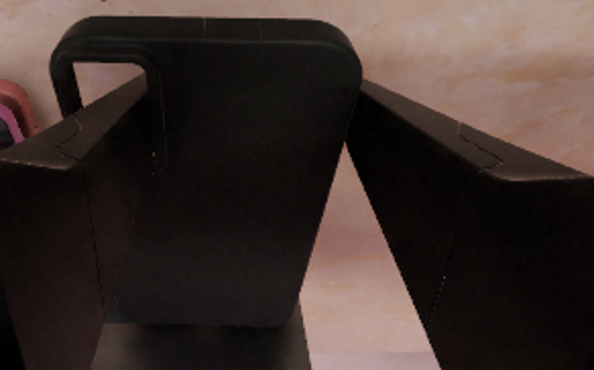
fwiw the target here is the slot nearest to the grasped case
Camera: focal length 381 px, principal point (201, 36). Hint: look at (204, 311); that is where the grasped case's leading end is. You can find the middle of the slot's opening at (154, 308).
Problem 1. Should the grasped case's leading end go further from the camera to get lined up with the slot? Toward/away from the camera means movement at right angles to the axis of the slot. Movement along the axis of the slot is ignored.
yes
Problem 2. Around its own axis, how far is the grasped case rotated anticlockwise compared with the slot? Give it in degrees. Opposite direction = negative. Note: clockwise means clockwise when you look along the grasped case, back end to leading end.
-1.7
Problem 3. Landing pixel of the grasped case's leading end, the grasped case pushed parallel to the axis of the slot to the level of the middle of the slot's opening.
(205, 316)
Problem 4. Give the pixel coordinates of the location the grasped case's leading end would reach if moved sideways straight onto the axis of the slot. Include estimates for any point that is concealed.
(153, 303)
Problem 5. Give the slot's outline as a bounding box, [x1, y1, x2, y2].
[68, 293, 238, 324]
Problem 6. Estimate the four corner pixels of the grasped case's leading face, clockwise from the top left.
(139, 295), (272, 301), (274, 328), (134, 321)
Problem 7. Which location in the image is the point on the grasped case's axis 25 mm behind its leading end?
(204, 284)
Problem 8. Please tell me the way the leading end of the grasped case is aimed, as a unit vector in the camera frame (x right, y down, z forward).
[0.01, 0.83, 0.55]
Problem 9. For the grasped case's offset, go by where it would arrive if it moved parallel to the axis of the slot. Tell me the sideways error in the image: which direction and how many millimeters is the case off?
Right, 22.0 mm
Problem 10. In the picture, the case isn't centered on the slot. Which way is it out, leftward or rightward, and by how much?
Rightward, 22.0 mm
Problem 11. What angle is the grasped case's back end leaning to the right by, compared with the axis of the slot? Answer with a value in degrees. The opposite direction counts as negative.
1.5
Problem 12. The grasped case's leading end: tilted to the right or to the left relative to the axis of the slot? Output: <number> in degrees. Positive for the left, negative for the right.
1.5
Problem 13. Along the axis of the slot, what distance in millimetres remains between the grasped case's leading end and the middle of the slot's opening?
5.0 mm
